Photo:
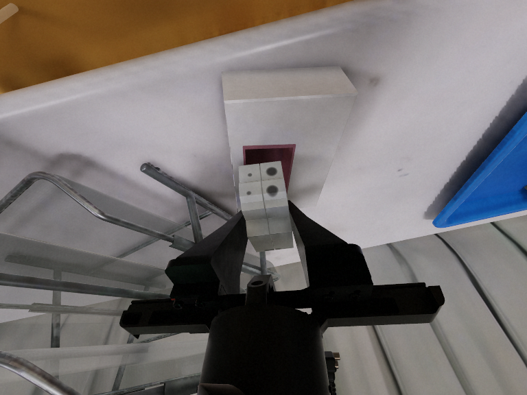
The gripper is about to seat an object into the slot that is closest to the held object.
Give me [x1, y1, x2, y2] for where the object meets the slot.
[160, 80, 340, 260]
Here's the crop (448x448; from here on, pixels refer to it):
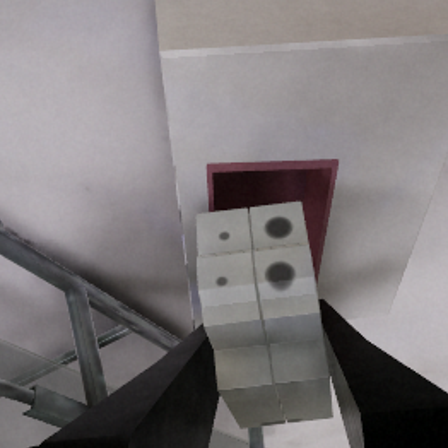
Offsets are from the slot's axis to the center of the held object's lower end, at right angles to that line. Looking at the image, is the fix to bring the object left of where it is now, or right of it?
The fix is to bring it right.
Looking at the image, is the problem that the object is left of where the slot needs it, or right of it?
It's left of it.
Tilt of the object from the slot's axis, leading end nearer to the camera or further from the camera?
nearer
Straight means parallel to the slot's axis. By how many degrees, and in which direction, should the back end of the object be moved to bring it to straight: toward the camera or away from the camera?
3.6°, toward the camera
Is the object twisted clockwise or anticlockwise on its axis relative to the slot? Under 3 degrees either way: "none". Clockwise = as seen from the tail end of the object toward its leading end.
anticlockwise
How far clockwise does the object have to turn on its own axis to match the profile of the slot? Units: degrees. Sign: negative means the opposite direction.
10.1
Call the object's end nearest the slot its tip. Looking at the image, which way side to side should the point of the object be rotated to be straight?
Left
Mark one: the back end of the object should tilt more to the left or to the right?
right
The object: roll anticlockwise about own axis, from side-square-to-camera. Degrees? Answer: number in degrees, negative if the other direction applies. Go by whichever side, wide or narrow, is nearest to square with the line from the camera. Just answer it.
3.9
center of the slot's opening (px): (268, 250)
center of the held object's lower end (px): (262, 265)
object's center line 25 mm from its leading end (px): (270, 327)
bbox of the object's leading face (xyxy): [195, 194, 313, 318]
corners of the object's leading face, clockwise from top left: (195, 212), (300, 194), (313, 306), (235, 318)
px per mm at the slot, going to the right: 2.8
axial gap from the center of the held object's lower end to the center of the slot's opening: 6.4 mm
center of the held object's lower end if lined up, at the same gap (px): (271, 264)
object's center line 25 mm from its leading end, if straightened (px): (274, 324)
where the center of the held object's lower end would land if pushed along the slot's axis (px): (260, 252)
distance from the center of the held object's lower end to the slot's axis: 3.1 mm
